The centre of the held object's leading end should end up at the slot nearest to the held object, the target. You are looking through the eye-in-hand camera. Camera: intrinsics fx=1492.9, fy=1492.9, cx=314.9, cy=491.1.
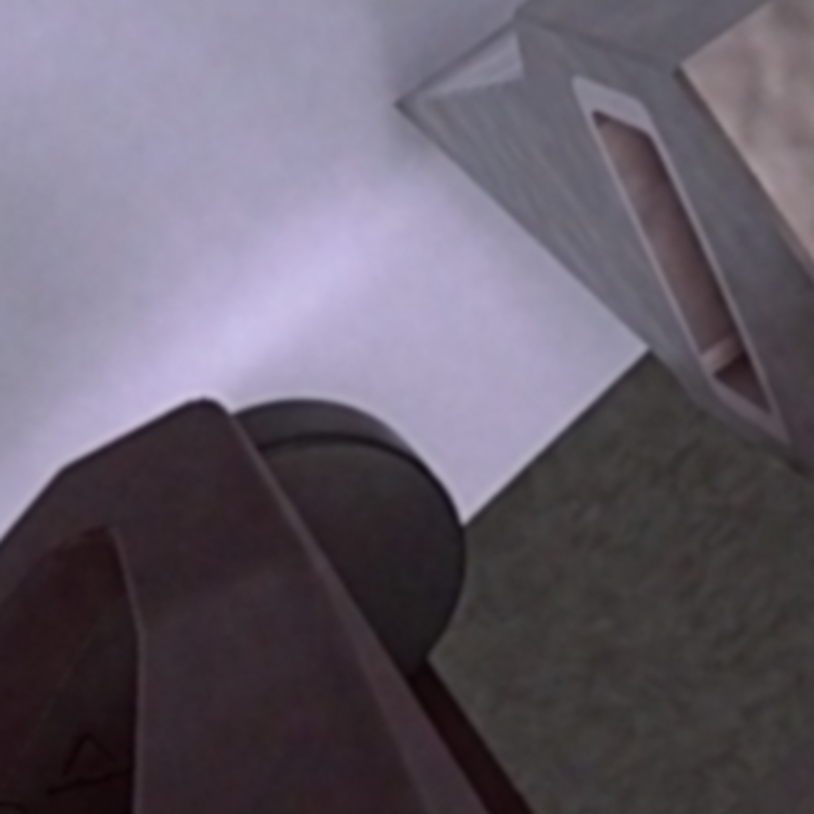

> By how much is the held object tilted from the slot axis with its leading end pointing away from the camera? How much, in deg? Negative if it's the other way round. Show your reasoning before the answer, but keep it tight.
If it were straight, the held object would be seen about 85° from end-on
It's seen about 88° from end-on
Its tail end leans 88 - 85 = 3° away from the camera, so its leading end points toward the camera
Answer: -3
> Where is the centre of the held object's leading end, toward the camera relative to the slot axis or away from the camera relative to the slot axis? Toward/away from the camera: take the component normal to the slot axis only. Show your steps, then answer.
Leading end at [429, 467], slot at [684, 267]
Gap along the axis ≈ 23.6 mm
Pushed straight in, it lands at [675, 292]
Its miss has a component of 22.0 px away from the camera
Scale that way ≈ 3.98 px/mm
Offset = 22.0 / 3.98 = 5.5 mm
Answer: Away
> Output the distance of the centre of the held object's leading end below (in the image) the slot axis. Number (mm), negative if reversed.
+1.2
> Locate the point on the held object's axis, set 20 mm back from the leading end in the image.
[222, 619]
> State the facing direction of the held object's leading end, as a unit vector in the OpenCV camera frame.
[0.81, -0.59, -0.03]
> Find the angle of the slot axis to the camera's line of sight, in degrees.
73°
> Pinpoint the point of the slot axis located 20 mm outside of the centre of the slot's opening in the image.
[465, 422]
